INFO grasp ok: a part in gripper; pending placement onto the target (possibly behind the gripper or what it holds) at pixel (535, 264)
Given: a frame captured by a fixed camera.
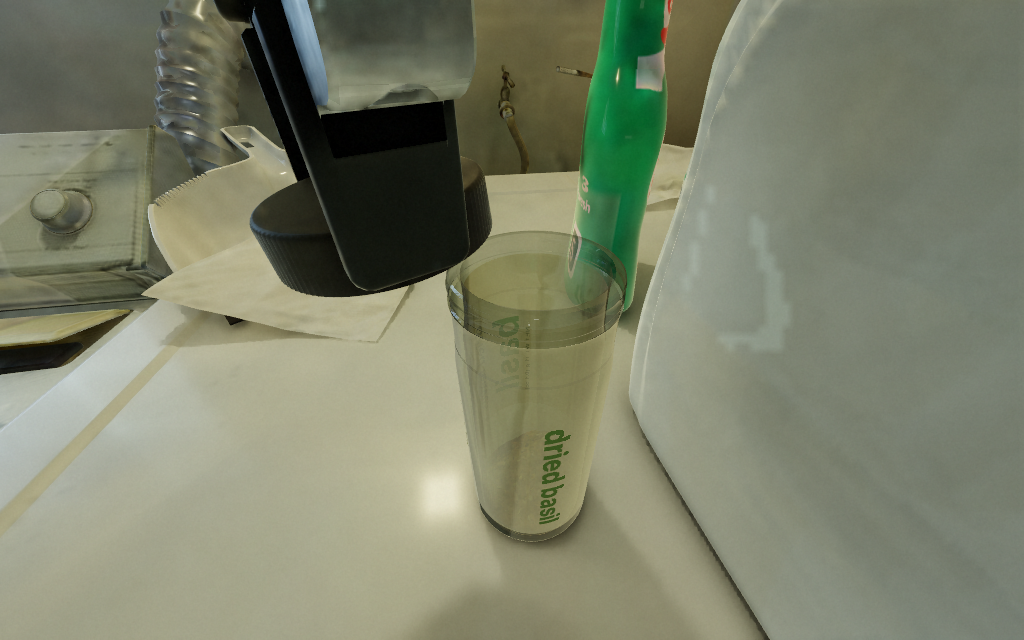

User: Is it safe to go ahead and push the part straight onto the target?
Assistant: No. Tilt the part's upper end 5.7 degrees right, pivoting on its lower end. Shift the part 35 mm right and 8 mm toward the camera. Then push it straight on.
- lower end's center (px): (390, 237)
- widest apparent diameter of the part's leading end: 220 px
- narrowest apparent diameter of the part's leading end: 86 px
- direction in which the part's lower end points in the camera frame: [0.11, 0.77, 0.62]
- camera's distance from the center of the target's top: 9.2 cm
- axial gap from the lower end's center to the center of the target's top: 7 mm
